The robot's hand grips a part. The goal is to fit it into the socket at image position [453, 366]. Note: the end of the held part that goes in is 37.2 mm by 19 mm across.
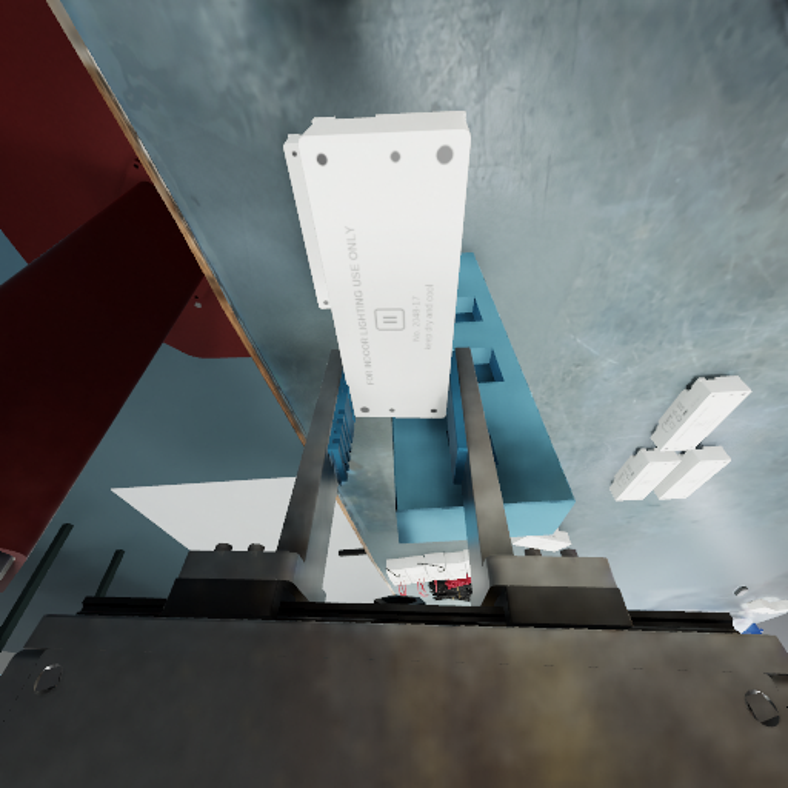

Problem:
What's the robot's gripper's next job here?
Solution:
Turn the part 6° counterclockwise, as seen from its tail end. Shift the part 23.1 mm right and 25.8 mm away from the camera. Then guide it straight in.
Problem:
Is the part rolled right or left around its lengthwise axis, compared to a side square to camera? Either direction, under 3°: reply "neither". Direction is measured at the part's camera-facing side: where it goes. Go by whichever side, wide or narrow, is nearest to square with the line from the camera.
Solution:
Left
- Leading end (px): [400, 400]
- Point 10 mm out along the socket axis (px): [454, 349]
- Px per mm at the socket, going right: 2.1
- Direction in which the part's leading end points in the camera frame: [0.05, 0.68, 0.73]
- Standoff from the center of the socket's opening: 3.9 mm
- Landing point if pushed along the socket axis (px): [400, 406]
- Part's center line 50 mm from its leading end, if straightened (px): [394, 295]
